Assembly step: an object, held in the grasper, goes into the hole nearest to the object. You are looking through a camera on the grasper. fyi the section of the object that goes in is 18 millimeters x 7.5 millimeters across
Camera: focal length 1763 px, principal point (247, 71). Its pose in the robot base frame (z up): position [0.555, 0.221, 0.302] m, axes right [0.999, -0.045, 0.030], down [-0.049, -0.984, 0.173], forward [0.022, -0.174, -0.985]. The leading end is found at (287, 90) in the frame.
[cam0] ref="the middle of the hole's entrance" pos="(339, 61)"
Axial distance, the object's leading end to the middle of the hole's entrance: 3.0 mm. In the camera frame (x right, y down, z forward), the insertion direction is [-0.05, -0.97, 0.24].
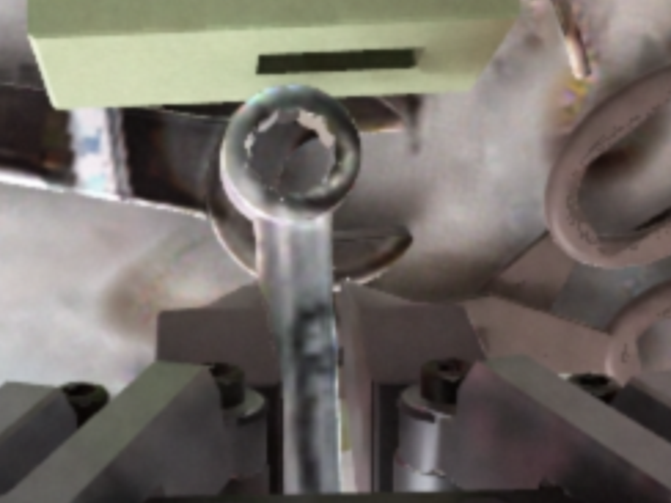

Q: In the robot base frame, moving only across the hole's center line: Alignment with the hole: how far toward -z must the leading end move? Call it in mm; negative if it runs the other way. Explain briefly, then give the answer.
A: Move to the right ≈ 7.0 mm, along [1.00, 0.02, 0.06]
Move away from the viewer ≈ -1.9 mm, along [0.06, -0.40, -0.91]
z: 7.0 × 0.06 + -1.9 × -0.91 = 2.1 mm
=> -2.1

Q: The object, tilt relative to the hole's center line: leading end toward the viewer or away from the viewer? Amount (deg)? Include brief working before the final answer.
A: If it were straight, the object would be seen about 77° from end-on
It's seen about 77° from end-on
Its back end leans 77 - 77 = 0°
=> 0 degrees

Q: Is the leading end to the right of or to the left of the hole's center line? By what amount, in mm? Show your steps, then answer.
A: Leading end at (287, 90), hole at (339, 61)
Gap along the axis ≈ 3.0 mm
Pushed straight in, it lands at (286, 68)
Its miss has a component of 53.4 px to the left
Scale that way ≈ 7.62 px/mm
Offset = 53.4 / 7.62 = 7.0 mm
=> left, 7.0 mm

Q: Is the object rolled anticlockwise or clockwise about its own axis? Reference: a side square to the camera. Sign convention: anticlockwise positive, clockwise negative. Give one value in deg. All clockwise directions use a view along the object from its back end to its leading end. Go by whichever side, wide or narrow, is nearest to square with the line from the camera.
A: -6

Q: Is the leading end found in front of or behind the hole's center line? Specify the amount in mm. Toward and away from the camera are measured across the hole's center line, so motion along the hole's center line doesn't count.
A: behind, 1.9 mm

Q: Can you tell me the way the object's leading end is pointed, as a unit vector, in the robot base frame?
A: [0.00, 0.91, -0.41]

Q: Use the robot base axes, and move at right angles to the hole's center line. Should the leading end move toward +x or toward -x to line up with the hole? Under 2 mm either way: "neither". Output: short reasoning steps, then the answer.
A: Move to the right ≈ 7.0 mm, along [1.00, 0.02, 0.06]
Move away from the viewer ≈ -1.9 mm, along [0.06, -0.40, -0.91]
x: 7.0 × 1.0 + -1.9 × 0.06 = 6.9 mm
=> +x

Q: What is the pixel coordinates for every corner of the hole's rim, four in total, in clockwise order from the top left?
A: (258, 54), (426, 47), (416, 68), (255, 75)

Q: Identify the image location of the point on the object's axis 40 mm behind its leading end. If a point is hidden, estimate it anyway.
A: (305, 398)

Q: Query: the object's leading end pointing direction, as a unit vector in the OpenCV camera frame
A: [-0.05, -0.97, 0.24]

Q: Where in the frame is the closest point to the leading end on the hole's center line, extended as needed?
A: (340, 83)

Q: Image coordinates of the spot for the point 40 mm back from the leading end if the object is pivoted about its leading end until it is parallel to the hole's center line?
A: (306, 398)
